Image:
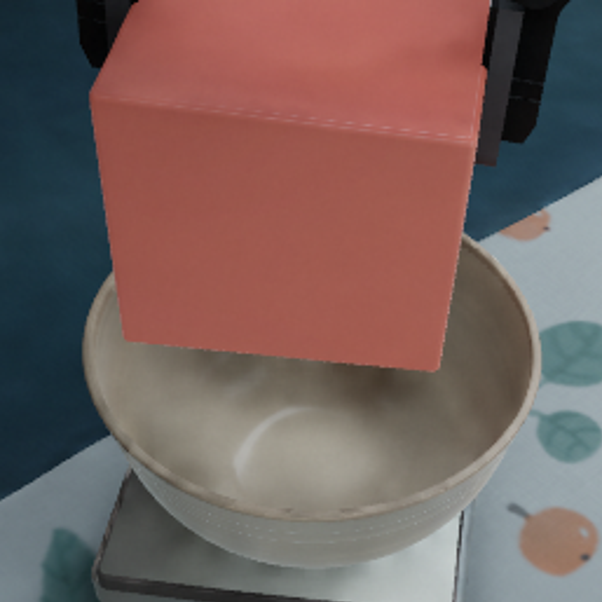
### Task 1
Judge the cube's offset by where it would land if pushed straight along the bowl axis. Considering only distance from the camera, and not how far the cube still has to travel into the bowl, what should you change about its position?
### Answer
Move it closer to the camera

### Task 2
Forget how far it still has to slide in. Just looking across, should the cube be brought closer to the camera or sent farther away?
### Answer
closer

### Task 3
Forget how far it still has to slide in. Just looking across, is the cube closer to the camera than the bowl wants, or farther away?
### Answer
farther away

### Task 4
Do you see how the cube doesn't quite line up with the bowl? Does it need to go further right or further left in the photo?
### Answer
It needs to go further right.

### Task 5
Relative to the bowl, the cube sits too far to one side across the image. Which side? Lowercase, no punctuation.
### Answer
left
